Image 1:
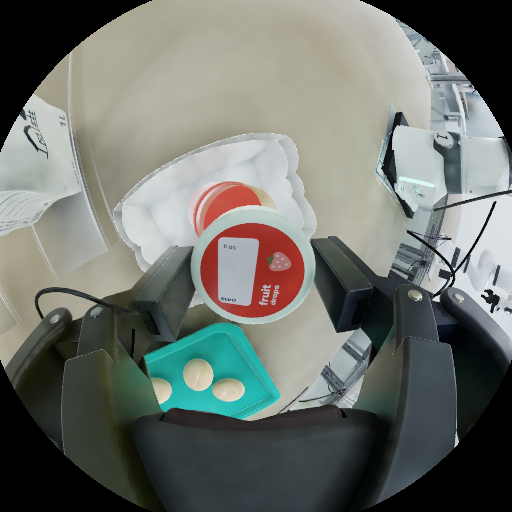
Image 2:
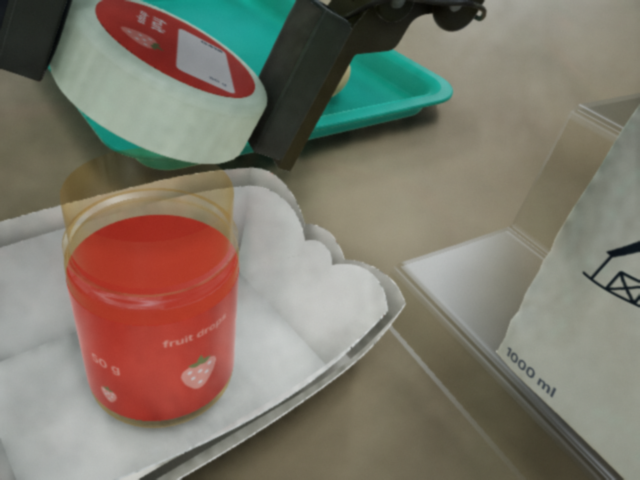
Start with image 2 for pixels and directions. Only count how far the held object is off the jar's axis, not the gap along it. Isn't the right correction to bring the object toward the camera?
Yes
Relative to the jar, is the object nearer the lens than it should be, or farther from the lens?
Farther
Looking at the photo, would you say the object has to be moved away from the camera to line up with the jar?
No
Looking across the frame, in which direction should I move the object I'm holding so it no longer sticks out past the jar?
To the left.
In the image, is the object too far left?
No
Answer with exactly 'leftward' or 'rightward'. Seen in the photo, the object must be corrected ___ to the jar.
leftward
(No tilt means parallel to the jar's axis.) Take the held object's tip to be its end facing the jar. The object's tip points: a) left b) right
a
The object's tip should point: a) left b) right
b
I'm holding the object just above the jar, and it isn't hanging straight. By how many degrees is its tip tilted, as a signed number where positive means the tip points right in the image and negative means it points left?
-25°
